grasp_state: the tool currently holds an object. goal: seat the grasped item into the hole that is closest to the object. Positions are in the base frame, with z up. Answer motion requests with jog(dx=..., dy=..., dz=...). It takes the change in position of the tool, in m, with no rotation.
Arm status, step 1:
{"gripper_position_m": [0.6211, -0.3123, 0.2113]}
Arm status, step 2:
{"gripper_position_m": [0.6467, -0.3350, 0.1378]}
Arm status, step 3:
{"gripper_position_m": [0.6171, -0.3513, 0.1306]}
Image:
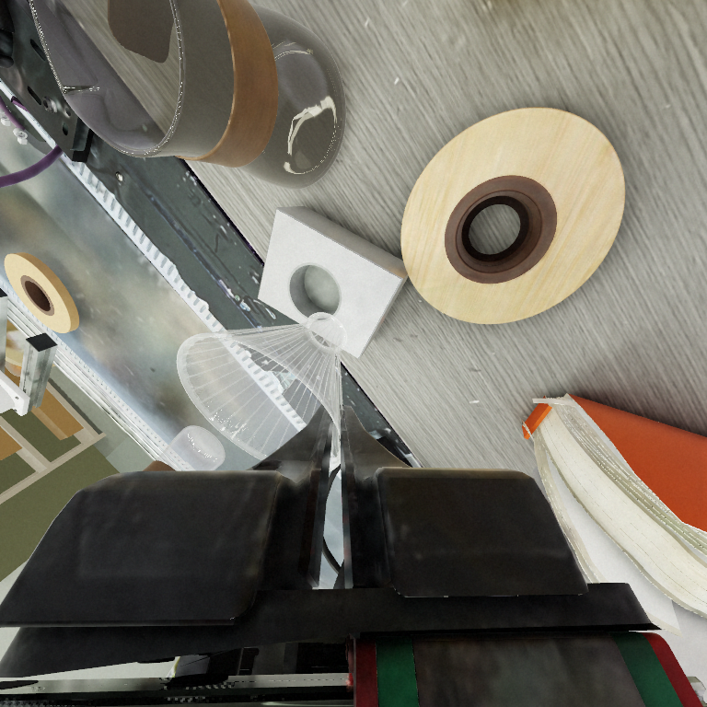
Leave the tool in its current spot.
jog(dx=0.0000, dy=0.0000, dz=0.0000)

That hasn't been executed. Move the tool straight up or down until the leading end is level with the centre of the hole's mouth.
jog(dx=0.0000, dy=0.0000, dz=-0.0305)

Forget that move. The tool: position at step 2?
[0.6467, -0.3350, 0.1378]
